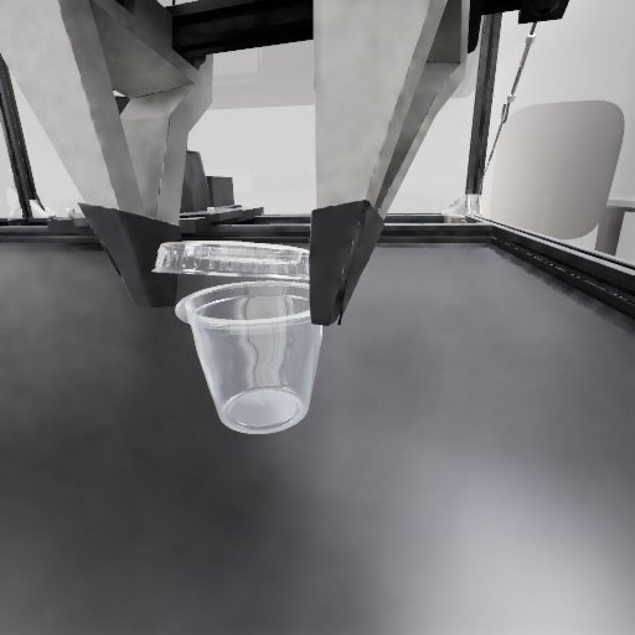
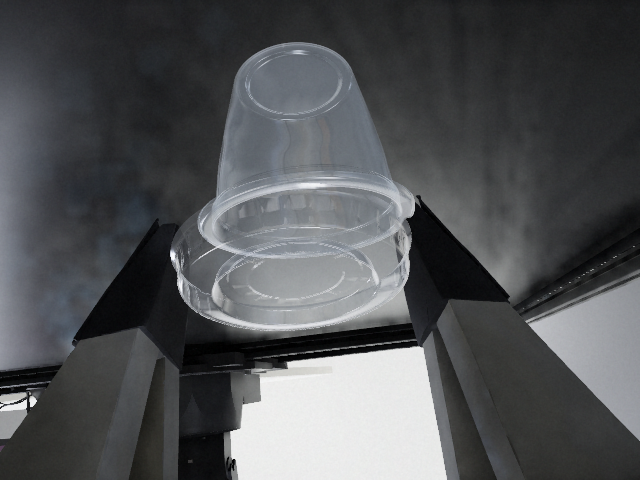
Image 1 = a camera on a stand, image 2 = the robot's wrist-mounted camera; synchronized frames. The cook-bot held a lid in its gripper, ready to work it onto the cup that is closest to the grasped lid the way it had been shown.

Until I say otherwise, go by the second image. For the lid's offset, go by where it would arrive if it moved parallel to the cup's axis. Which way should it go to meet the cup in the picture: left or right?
Right
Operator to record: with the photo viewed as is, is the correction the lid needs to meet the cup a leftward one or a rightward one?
Rightward
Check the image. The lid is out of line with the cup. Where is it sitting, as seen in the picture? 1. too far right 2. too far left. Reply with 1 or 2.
2
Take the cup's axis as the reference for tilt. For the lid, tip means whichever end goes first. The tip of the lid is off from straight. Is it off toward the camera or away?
away
